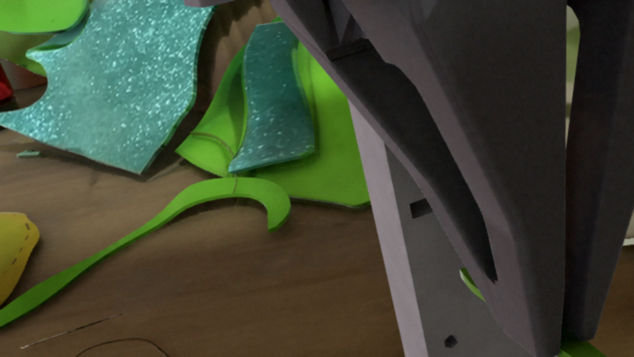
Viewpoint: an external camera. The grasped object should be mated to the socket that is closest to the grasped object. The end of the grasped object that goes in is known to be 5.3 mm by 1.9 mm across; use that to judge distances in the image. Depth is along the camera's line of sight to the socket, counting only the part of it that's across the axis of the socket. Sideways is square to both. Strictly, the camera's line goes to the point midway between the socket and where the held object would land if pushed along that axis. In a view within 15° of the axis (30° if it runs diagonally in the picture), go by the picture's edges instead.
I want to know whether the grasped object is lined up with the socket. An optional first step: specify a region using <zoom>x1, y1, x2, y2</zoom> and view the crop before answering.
<zoom>350, 160, 480, 290</zoom>
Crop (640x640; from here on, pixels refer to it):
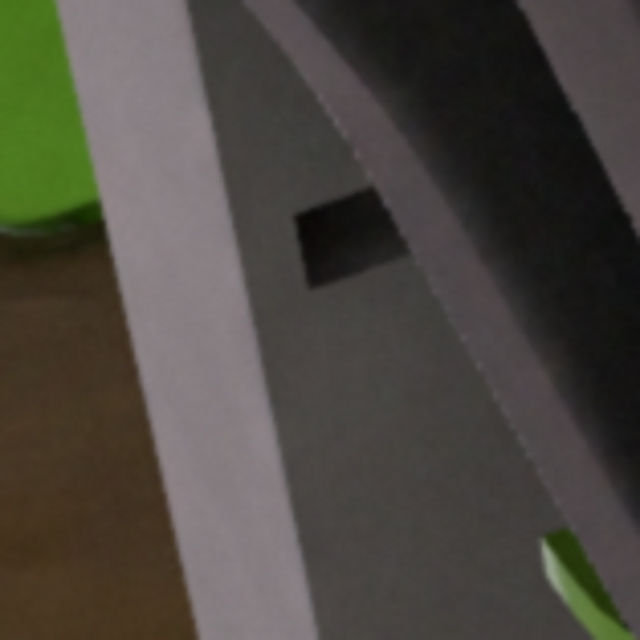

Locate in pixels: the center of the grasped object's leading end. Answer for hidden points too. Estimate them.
(563, 549)

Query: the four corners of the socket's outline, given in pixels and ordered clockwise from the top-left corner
(293, 215), (438, 162), (452, 239), (308, 291)

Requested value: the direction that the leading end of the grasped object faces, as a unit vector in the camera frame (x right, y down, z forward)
[-0.36, -0.24, 0.90]

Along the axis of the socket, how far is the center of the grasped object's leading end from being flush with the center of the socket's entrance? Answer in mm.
22 mm

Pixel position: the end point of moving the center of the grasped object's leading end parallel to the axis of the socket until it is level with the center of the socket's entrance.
(350, 334)

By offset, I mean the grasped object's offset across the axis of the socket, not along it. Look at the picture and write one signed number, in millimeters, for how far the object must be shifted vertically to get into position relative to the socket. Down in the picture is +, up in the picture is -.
-4 mm

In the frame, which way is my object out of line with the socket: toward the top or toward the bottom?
bottom

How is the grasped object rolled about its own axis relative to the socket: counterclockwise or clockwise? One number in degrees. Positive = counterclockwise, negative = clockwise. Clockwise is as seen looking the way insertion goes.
-4
